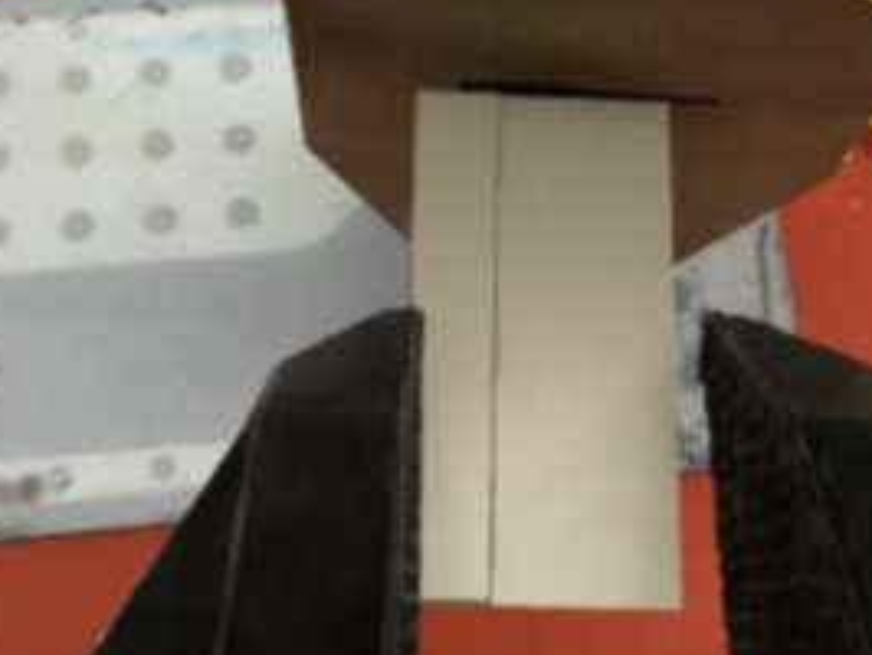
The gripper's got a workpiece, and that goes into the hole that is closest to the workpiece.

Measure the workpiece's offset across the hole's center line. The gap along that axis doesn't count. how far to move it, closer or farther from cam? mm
farther, 3.3 mm
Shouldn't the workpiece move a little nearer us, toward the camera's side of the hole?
No
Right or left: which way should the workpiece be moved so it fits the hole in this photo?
right
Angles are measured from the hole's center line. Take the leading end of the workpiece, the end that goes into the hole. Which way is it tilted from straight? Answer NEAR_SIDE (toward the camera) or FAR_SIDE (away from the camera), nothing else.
FAR_SIDE
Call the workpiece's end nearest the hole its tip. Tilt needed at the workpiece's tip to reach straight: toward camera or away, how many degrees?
Toward, 2°
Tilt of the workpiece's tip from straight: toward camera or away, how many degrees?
Away, 2°
